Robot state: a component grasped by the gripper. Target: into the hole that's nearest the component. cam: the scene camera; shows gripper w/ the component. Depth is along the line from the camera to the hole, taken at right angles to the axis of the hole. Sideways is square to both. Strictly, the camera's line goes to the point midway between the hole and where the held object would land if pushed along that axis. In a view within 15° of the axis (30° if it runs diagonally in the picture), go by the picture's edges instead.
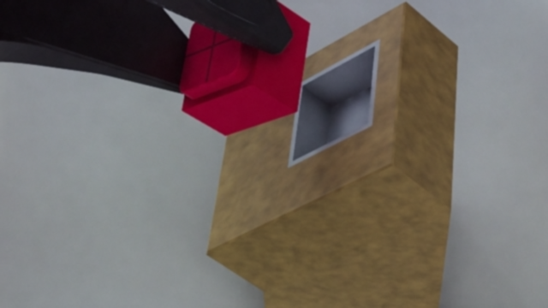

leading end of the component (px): [267, 80]
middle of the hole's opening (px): [333, 103]
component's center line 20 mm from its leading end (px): [222, 51]
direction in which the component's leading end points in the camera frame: [0.69, 0.40, 0.60]
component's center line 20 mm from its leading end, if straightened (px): [222, 45]
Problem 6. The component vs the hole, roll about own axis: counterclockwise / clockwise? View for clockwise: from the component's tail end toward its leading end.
clockwise
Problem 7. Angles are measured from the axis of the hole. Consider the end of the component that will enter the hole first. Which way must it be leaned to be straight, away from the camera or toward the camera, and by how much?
Toward the camera, 6°
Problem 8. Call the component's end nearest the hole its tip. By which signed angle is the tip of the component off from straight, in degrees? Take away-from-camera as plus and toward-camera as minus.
+6°
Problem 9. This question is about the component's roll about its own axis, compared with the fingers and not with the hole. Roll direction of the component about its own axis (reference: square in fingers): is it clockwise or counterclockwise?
clockwise
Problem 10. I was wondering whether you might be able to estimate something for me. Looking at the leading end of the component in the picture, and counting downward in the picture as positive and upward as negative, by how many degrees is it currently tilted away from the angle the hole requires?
-4°
